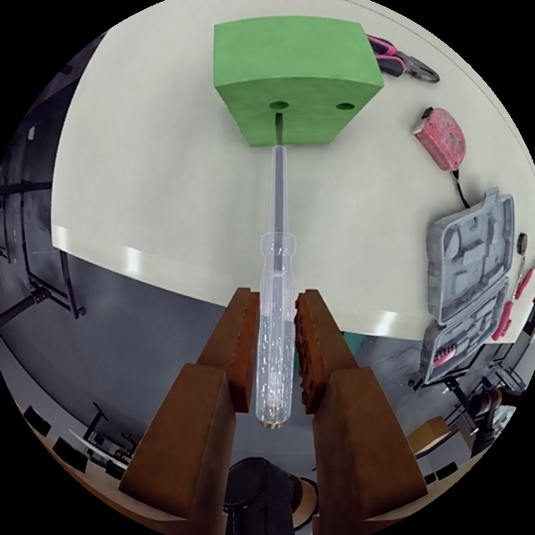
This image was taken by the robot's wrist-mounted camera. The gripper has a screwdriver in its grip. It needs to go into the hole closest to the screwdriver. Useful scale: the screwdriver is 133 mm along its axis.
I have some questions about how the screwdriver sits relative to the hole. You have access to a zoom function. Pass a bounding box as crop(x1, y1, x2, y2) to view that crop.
crop(240, 80, 340, 180)
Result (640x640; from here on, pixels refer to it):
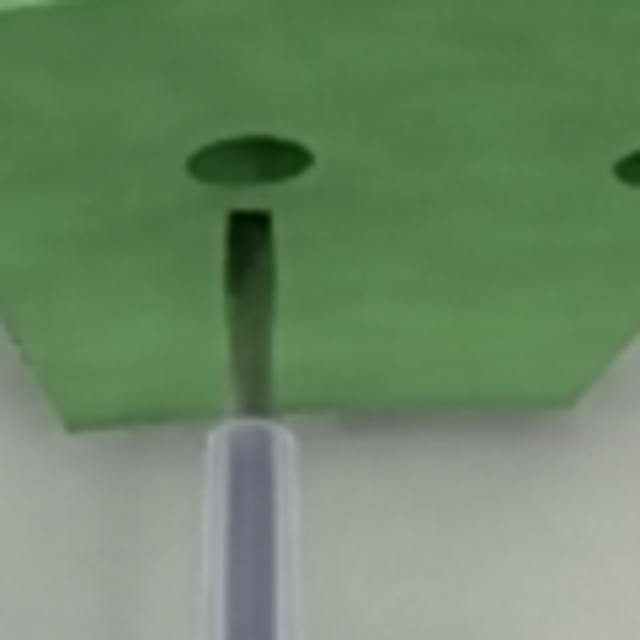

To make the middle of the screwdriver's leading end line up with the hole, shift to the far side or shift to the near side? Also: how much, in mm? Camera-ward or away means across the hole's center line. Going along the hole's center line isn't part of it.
Near side, 5.0 mm

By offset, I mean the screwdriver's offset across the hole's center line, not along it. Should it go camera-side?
Yes.
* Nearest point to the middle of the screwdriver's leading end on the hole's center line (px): (251, 182)
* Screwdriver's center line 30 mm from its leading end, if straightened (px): (288, 592)
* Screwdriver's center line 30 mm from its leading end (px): (250, 528)

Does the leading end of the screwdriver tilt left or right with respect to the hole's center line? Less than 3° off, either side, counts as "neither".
Right

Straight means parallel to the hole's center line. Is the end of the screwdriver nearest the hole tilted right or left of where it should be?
right
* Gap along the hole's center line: 1.7 mm
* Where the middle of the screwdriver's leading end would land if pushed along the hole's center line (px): (247, 193)
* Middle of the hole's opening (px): (249, 163)
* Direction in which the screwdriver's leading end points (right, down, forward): [0.02, -1.00, 0.07]

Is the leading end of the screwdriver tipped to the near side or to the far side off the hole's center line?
Far side

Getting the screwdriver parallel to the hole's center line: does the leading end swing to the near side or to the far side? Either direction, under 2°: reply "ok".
Near side
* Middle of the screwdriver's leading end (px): (249, 211)
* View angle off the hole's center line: 62°
